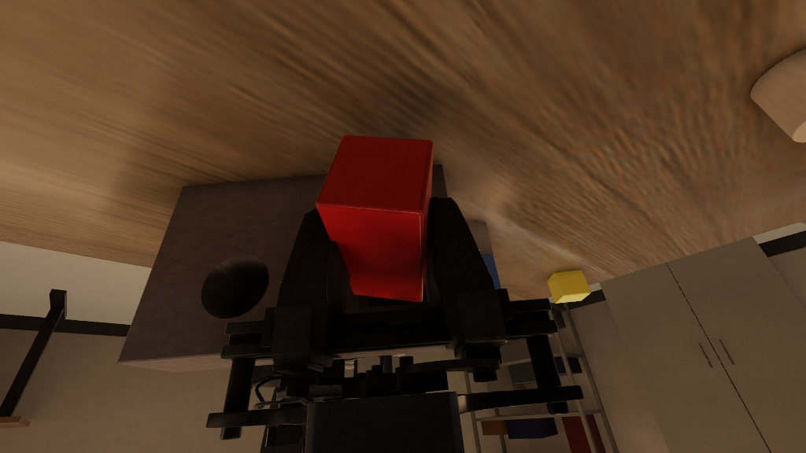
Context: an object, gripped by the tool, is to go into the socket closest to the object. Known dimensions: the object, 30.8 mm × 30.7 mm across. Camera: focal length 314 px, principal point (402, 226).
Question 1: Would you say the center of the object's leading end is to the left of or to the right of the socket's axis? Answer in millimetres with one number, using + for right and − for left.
0.2
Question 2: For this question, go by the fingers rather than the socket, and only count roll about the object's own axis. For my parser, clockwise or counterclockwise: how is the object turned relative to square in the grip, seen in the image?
clockwise
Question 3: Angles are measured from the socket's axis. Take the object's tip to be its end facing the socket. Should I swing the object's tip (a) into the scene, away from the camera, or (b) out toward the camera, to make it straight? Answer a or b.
a
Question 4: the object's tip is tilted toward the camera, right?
yes
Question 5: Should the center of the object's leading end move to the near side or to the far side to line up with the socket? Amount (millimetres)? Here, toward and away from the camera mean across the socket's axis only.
0.5 mm to the far side
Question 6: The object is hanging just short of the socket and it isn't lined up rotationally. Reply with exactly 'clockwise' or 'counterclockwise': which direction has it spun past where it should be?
clockwise
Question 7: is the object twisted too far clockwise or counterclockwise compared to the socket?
clockwise
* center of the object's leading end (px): (392, 267)
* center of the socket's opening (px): (393, 272)
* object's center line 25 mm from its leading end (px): (388, 237)
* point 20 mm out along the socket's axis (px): (389, 253)
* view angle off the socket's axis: 23°
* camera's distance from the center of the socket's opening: 15.0 cm
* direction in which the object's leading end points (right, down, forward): [0.05, 0.59, 0.81]
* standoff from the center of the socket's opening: 6.0 mm
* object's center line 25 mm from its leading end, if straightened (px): (387, 242)
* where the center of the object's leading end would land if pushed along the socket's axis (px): (393, 272)
